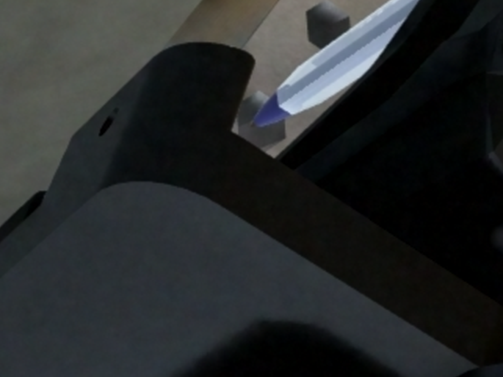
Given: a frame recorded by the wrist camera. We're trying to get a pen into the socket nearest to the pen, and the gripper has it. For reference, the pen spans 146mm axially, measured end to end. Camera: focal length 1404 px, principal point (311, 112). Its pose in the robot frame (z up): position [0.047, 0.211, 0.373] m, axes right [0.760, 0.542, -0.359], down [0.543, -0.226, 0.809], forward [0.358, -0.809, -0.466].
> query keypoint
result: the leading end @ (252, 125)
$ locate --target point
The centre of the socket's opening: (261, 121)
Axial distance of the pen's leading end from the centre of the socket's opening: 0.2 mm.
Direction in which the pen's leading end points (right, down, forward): [-0.53, 0.35, 0.77]
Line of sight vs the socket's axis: 34 degrees
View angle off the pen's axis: 37 degrees
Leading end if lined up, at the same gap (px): (261, 121)
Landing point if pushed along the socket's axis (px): (251, 125)

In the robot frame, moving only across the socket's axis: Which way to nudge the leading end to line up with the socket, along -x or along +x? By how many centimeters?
+x, 0.14 cm

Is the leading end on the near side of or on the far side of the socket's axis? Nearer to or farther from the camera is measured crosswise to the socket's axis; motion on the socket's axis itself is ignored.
Near side

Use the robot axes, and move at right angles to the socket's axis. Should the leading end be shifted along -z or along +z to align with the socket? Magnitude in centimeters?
-z, 0.18 cm

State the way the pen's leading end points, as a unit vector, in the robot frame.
[0.06, -0.99, 0.12]

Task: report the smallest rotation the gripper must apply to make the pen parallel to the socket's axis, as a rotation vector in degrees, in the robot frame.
[7, 0, -4]

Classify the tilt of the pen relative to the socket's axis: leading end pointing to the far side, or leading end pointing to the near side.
Near side

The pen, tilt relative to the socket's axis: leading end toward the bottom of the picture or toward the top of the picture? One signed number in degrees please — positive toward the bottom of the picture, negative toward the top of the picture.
7
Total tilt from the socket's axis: 8 degrees
